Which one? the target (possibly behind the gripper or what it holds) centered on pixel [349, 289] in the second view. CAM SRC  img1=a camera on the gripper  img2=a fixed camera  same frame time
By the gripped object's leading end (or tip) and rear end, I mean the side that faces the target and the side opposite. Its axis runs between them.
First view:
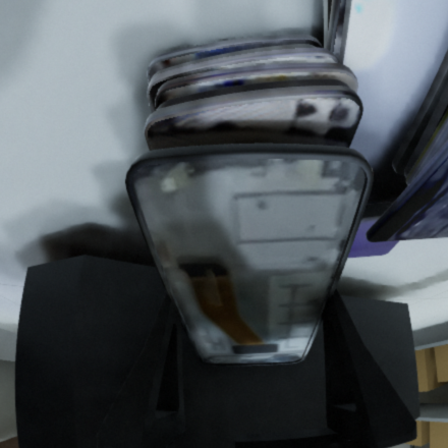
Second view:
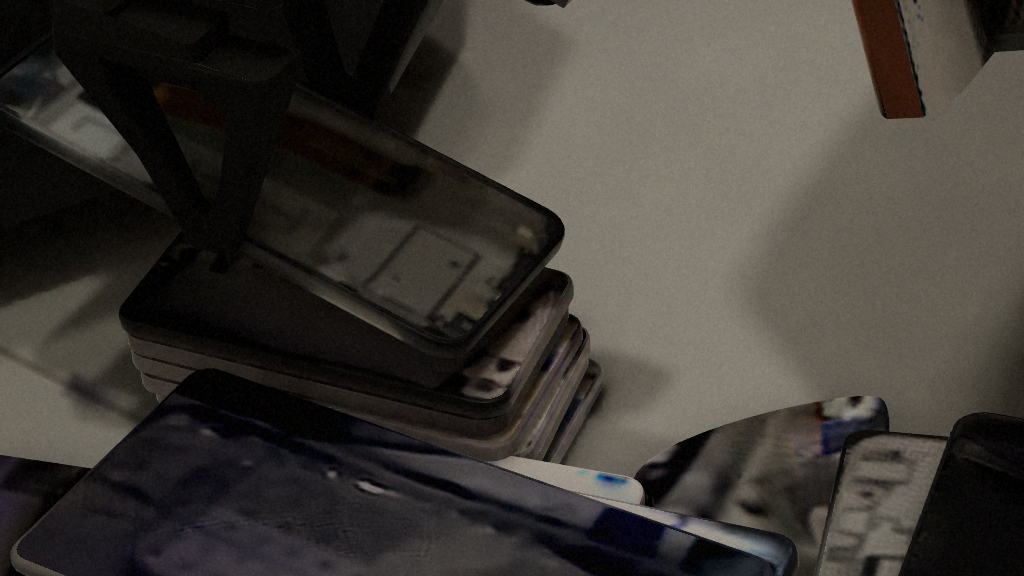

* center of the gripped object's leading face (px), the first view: (251,301)
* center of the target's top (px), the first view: (245,215)
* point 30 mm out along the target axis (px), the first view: (247,275)
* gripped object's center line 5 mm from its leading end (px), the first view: (251,309)
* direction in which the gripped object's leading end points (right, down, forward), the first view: [-0.04, -0.76, 0.65]
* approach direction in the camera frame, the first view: [-0.05, -0.93, 0.37]
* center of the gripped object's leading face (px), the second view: (271,173)
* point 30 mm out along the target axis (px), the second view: (339,202)
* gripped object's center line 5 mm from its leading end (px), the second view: (275,160)
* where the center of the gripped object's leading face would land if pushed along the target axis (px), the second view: (285,278)
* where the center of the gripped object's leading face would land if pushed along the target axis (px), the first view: (248,235)

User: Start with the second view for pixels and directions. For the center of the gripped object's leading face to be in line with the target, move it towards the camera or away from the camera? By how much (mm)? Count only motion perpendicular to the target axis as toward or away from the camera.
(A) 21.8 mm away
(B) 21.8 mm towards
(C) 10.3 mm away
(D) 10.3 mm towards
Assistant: D

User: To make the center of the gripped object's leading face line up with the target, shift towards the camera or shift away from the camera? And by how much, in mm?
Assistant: towards, 10.3 mm

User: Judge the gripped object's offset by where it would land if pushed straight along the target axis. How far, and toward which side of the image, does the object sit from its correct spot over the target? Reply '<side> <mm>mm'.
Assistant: left 18.3mm

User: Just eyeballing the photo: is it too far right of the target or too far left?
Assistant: It's too far left.

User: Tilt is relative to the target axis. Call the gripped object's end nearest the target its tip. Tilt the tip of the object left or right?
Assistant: Right

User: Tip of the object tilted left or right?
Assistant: Left

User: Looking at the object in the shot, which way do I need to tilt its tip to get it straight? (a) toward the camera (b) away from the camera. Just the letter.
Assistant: a

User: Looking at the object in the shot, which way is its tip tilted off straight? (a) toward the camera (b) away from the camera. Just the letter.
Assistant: b

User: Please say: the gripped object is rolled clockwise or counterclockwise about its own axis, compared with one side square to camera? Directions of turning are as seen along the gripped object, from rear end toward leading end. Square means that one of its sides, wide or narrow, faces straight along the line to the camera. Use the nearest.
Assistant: clockwise

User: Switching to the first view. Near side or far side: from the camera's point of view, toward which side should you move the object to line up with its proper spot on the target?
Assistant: Near side

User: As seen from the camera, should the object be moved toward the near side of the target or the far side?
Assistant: near
